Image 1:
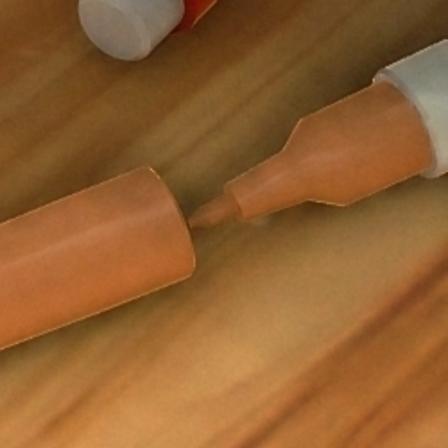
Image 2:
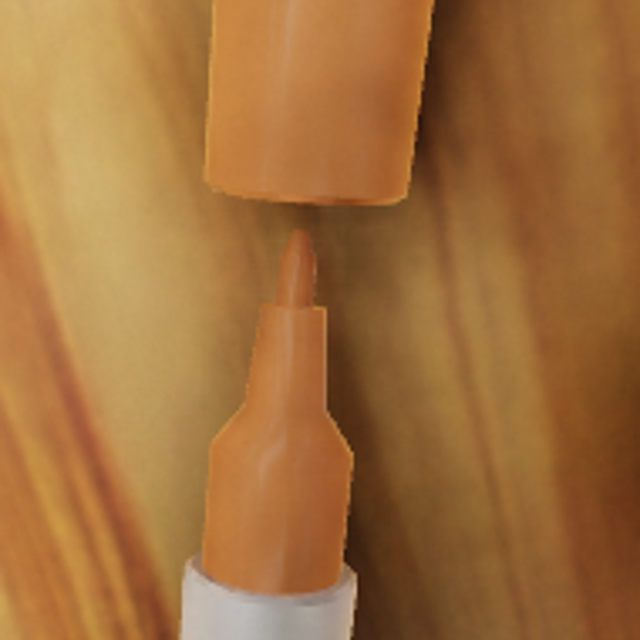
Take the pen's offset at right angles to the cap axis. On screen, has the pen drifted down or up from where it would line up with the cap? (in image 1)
Down

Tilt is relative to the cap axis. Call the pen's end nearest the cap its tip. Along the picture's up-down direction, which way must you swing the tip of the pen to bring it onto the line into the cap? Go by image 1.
Upward

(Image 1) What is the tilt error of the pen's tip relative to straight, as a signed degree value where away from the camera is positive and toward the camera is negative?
+5°

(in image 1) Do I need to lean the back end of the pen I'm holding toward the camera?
No.

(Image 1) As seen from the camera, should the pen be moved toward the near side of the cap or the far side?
near
